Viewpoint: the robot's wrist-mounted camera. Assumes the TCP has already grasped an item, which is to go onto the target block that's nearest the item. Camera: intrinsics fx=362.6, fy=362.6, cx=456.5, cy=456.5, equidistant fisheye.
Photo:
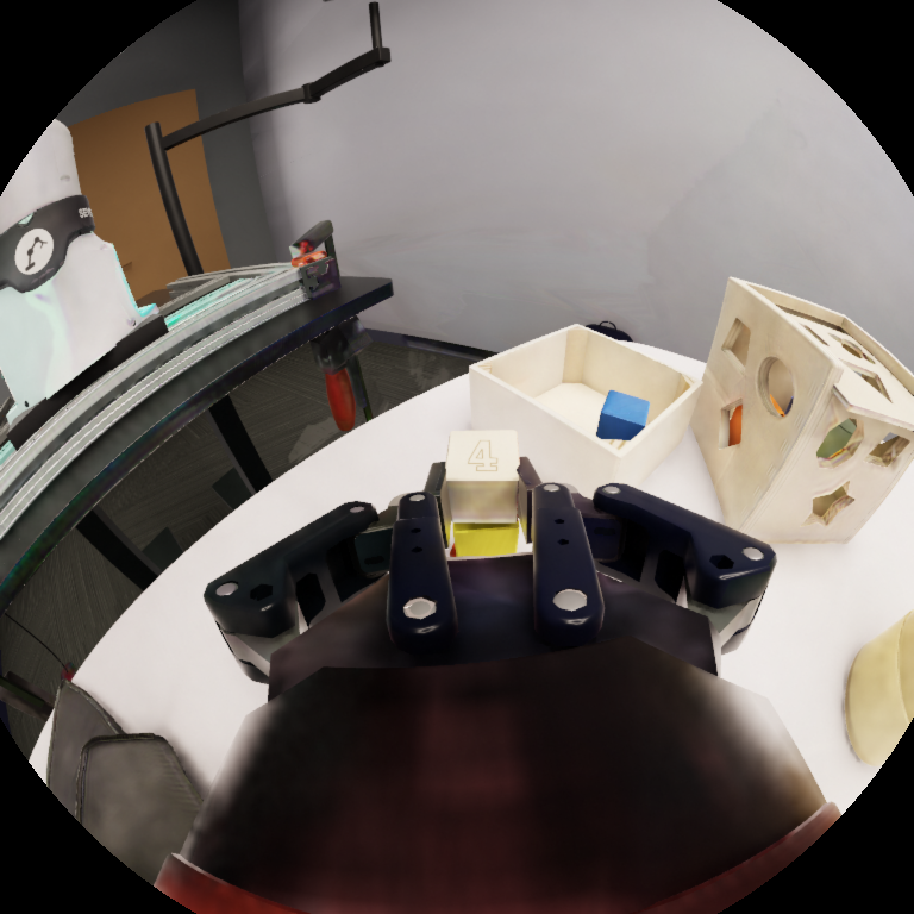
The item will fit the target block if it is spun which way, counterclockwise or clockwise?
counterclockwise
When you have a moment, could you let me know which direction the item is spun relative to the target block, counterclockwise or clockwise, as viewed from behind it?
Clockwise
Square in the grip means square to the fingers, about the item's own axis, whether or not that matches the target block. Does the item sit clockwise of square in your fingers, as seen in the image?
Yes
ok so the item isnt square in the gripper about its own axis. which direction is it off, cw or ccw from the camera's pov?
cw
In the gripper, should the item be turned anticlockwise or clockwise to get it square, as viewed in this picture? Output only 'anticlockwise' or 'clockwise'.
anticlockwise
